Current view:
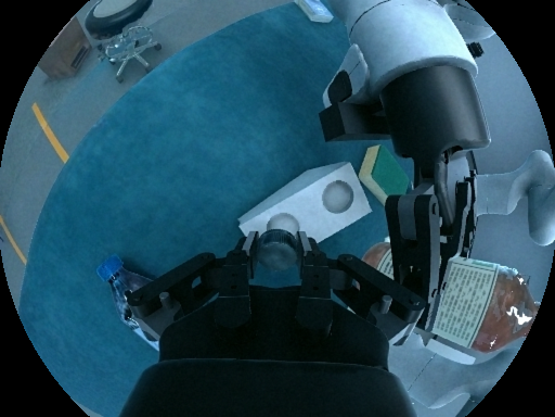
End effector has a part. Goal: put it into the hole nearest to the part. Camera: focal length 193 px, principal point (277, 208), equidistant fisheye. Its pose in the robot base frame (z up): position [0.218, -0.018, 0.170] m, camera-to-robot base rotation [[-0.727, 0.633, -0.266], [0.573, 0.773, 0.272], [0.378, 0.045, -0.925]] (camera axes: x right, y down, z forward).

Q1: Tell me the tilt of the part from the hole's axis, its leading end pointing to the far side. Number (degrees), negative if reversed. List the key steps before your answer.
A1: If it were straight, the part would be seen about 26° from end-on
It's seen about 40° from end-on
Its tail end leans 40 - 26 = 14° to the far side, so its leading end points to the near side
So: -14
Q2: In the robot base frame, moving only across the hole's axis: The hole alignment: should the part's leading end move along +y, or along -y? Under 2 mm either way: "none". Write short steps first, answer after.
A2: Move right ≈ 5.6 mm, along [-0.75, 0.54, 0.39]
Move to the far side ≈ 0.0 mm, along [0.51, 0.84, -0.18]
y: 5.6 × 0.54 + 0.0 × 0.84 = 3.0 mm
So: +y
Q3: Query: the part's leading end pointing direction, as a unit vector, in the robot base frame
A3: [-0.56, -0.13, -0.82]
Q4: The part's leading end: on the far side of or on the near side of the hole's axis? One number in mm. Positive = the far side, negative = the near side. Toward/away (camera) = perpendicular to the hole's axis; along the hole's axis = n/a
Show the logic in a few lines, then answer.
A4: Leading end at (277, 244), hole at (283, 228)
Gap along the axis ≈ 33.3 mm
Pushed straight in, it lands at (277, 229)
Its miss has a component of 0.0 px to the far side
Scale that way ≈ 0.97 px/mm
Offset = 0.0 / 0.97 = 0.0 mm
So: 0.0
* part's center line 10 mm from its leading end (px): (277, 252)
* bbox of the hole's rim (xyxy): [266, 212, 299, 243]
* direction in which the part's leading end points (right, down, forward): [0.02, -0.49, 0.87]
